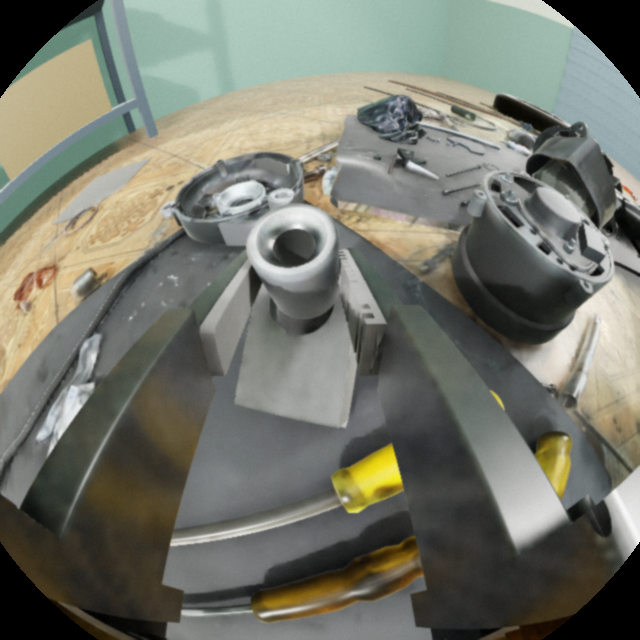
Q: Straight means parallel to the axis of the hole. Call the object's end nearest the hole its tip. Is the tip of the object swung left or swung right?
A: It's swung left.

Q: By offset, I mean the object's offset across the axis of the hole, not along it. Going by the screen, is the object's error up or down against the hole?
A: The error is up on the screen.

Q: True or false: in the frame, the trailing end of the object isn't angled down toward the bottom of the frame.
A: True

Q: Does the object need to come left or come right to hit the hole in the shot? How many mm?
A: Left, 4.4 mm
